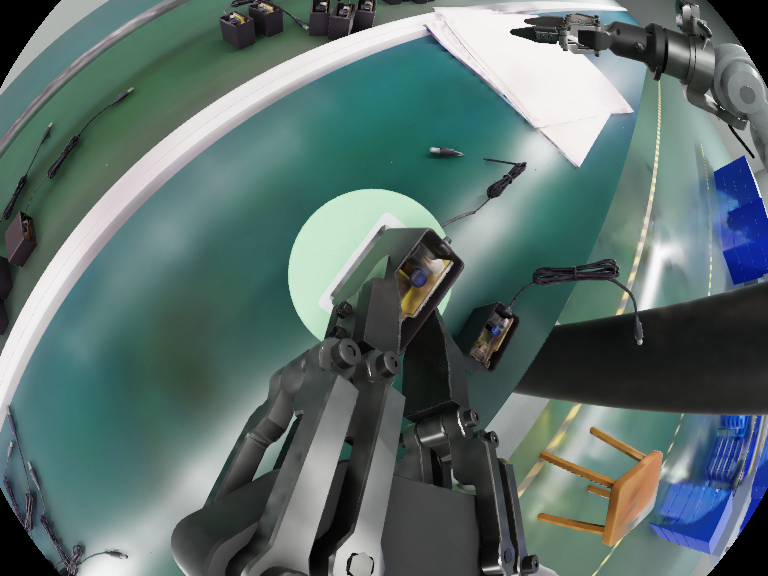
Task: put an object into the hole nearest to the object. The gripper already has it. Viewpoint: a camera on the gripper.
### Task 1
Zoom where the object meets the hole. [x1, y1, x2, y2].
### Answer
[290, 190, 460, 360]
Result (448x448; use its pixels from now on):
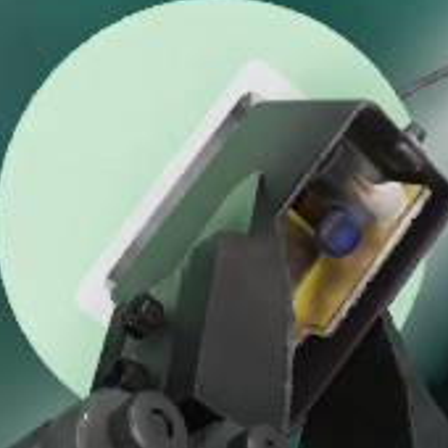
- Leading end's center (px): (230, 234)
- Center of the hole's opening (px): (227, 225)
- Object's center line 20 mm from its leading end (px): (273, 250)
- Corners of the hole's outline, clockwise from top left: (249, 85), (348, 168), (206, 361), (98, 285)
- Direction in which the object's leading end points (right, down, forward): [-0.40, -0.17, 0.90]

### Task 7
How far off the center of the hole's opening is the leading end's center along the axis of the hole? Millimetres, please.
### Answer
Unclear from nearly end-on: roughly 0 to 14 mm. A side view would settle it.
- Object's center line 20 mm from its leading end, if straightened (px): (256, 247)
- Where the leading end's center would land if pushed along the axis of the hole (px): (220, 229)
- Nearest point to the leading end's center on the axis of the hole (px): (237, 229)

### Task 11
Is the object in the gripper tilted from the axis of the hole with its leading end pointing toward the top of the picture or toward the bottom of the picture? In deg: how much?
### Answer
2.2° up

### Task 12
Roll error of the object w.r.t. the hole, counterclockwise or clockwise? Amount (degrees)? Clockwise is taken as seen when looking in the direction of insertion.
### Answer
1.8° clockwise

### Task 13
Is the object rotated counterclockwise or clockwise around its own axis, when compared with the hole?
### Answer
Clockwise

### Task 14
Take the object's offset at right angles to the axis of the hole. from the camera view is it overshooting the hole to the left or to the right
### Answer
to the left

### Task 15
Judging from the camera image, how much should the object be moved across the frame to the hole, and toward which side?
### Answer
1.4 mm toward the right

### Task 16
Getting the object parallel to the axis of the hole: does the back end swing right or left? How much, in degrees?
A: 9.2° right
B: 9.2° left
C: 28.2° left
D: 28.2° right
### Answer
B

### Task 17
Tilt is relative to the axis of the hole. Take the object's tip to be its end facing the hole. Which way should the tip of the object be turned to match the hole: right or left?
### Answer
Right
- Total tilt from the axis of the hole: 9.5°
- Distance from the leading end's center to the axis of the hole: 1.6 mm
